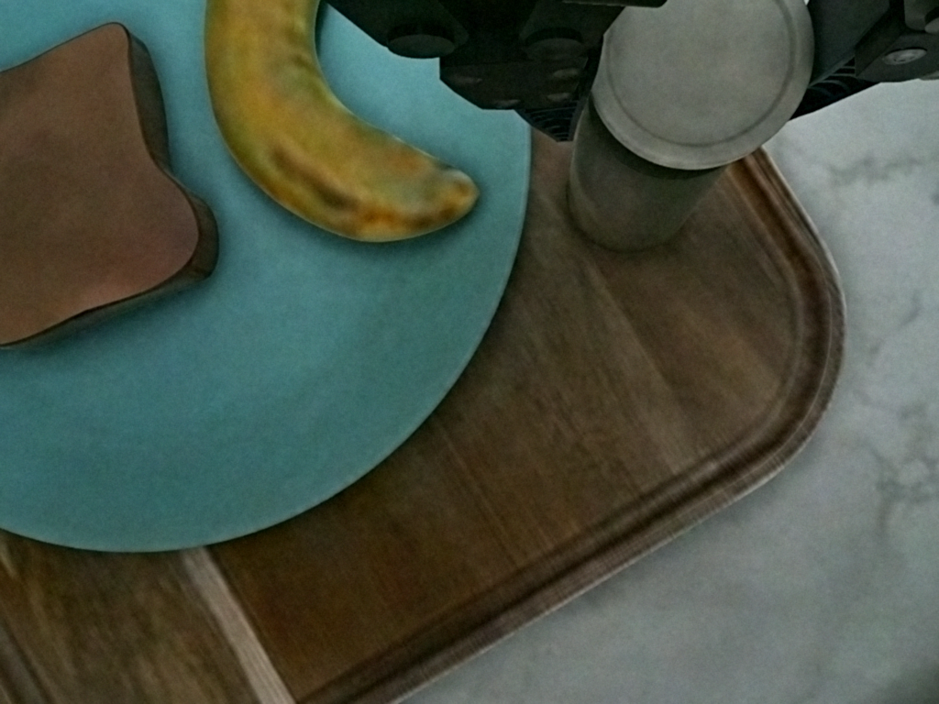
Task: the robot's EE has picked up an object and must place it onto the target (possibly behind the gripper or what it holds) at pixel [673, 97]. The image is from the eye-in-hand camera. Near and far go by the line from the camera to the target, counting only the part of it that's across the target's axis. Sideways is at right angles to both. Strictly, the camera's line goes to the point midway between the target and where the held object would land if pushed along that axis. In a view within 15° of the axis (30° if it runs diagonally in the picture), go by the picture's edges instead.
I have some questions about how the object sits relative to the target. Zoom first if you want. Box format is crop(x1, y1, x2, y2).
crop(460, 0, 890, 430)
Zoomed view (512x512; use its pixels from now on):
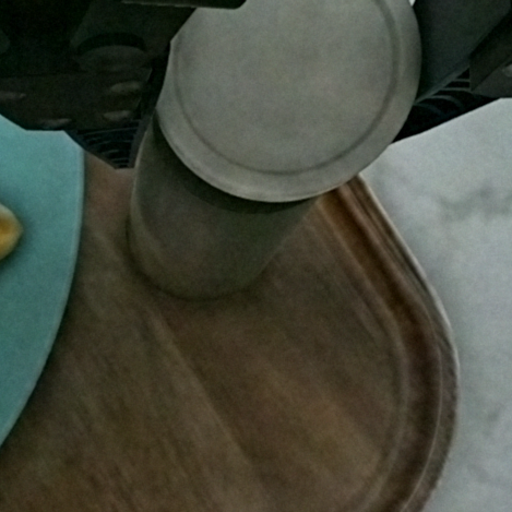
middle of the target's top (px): (254, 116)
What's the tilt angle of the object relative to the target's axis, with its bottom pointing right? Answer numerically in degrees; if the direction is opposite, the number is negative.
-2
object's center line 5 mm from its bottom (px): (286, 61)
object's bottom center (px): (278, 73)
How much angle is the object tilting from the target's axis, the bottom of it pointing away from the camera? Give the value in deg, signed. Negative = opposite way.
3
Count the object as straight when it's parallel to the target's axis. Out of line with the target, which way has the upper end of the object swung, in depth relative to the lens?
Toward the lens
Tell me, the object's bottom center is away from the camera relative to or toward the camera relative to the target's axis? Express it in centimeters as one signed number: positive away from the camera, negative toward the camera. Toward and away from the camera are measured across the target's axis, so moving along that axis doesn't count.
-0.26
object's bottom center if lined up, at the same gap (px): (284, 57)
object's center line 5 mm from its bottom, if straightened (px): (285, 60)
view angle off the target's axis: 22 degrees
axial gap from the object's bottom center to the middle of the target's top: 2.60 cm
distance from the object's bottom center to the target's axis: 0.27 cm
